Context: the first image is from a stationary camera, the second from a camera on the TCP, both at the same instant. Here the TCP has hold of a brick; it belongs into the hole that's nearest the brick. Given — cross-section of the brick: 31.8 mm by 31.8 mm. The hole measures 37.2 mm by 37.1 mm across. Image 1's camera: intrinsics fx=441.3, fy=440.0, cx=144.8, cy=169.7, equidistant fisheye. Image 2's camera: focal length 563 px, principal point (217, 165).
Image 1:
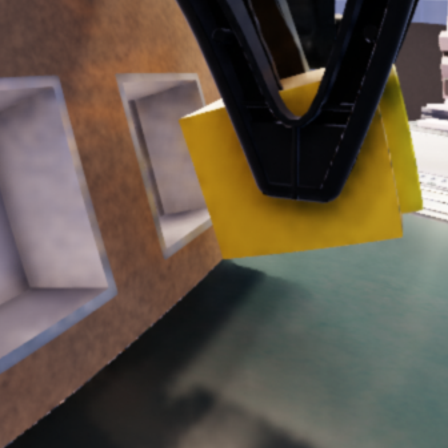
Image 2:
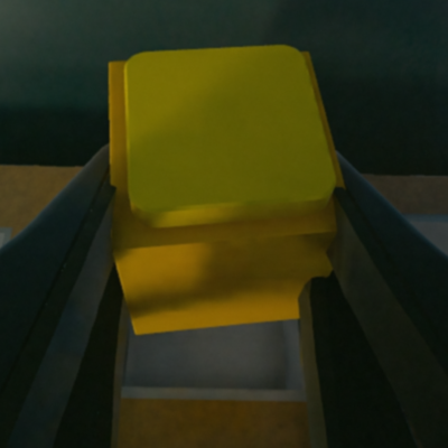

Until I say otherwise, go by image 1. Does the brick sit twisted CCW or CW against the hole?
It sits twisted 7° CCW.
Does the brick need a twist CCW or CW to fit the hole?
It needs a 7° twist CW.
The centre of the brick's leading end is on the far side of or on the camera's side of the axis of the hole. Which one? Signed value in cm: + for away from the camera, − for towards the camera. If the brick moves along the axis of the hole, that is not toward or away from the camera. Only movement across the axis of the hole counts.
0.01
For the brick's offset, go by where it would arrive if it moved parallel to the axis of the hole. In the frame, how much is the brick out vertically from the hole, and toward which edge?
6.1 mm, toward the bottom edge
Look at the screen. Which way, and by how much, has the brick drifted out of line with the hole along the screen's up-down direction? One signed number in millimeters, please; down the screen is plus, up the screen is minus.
+6.1 mm
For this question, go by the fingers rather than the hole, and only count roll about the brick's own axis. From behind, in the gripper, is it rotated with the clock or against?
against
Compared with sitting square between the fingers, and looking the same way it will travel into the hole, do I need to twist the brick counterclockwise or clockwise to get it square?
clockwise
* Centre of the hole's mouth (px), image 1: (183, 152)
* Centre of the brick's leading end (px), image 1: (227, 168)
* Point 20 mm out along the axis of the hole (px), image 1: (258, 135)
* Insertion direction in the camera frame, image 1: [-0.81, 0.18, 0.55]
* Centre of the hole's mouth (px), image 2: (208, 295)
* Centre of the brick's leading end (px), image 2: (212, 247)
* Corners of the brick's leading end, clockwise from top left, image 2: (129, 185), (276, 174), (304, 318), (135, 335)
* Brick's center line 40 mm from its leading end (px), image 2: (223, 132)
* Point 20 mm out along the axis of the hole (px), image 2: (210, 257)
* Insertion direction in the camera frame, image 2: [-0.03, 0.53, 0.84]
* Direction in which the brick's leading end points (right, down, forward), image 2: [-0.05, 0.53, 0.85]
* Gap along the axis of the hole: 1.06 cm
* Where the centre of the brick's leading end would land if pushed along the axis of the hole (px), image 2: (211, 268)
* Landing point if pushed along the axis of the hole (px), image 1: (189, 176)
